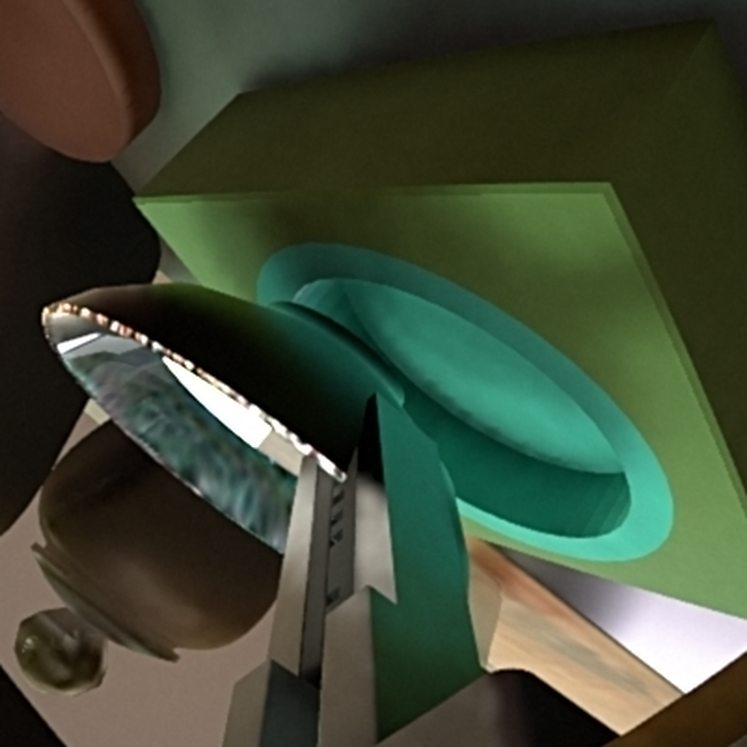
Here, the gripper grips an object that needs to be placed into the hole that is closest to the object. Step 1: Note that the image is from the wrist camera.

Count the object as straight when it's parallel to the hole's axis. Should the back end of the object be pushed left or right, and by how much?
Left, 2°

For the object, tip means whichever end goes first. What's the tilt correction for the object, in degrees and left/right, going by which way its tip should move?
2° right

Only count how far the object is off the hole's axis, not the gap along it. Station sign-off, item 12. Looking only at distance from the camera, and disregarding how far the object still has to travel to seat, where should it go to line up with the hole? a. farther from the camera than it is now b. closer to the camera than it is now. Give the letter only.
a

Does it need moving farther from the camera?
Yes.

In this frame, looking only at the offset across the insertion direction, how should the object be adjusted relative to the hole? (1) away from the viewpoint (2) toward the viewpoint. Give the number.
1

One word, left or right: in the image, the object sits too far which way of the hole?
left

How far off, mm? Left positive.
23.6 mm
